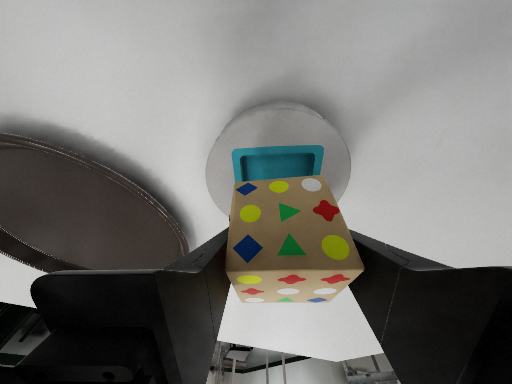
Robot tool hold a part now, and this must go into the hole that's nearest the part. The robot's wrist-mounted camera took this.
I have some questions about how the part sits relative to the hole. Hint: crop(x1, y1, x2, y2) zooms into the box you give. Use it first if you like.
crop(180, 90, 400, 310)
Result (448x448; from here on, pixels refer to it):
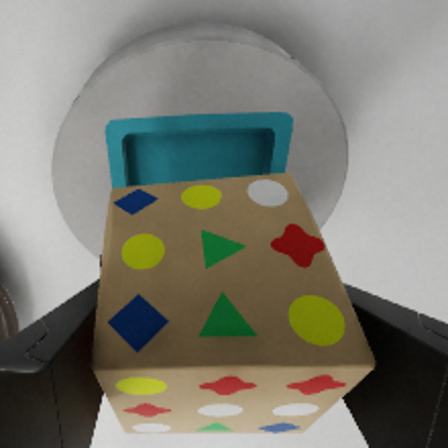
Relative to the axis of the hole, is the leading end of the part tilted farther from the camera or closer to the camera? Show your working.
If it were straight, the part would be seen about 42° from end-on
It's seen about 50° from end-on
Its tail end leans 50 - 42 = 8° farther from the camera, so its leading end points closer to the camera
Final answer: closer
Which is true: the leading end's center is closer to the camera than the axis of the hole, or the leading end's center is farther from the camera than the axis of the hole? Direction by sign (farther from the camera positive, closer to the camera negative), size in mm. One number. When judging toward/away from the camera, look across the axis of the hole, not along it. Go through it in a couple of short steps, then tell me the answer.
Leading end at [201, 235], hole at [196, 194]
Gap along the axis ≈ 25.1 mm
Pushed straight in, it lands at [195, 196]
Its miss has a component of 1.6 px farther from the camera
Scale that way ≈ 1.93 px/mm
Offset = 1.6 / 1.93 = 0.8 mm
Final answer: 0.8
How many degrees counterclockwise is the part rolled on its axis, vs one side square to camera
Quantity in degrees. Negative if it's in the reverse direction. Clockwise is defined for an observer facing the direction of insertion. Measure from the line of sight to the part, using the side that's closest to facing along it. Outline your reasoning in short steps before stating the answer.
Across its leading end, its midline runs from [126, 241] to [279, 230]
Square to the camera, that would run from [126, 243] to [279, 227]
So it's rolled about 3° clockwise
Final answer: -3
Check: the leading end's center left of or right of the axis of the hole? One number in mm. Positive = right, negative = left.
-0.3
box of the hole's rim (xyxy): [117, 124, 277, 248]
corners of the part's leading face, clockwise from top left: [110, 185], [291, 169], [269, 273], [137, 281]
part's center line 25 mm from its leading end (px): [208, 297]
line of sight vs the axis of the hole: 35 degrees
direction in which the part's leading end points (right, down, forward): [0.01, -0.71, 0.70]
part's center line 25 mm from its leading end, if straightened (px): [208, 290]
